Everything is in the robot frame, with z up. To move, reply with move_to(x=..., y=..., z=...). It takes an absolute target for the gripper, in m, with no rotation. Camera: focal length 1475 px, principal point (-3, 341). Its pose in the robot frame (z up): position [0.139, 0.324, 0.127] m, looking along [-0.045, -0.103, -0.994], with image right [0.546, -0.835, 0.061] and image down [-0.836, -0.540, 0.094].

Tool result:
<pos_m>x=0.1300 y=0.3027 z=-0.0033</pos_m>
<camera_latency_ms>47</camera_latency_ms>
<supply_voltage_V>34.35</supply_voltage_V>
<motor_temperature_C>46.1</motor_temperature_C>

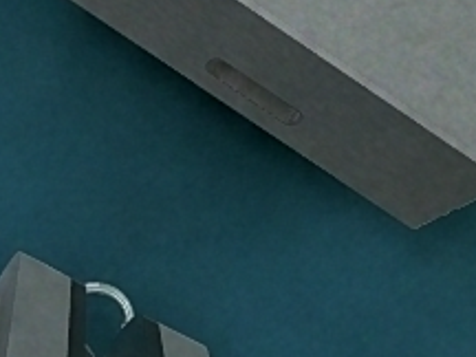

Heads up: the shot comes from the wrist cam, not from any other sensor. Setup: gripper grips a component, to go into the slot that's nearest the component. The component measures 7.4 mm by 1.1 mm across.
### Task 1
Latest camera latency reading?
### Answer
47 ms
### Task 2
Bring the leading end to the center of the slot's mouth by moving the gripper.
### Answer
move_to(x=0.1535, y=0.3007, z=-0.0107)
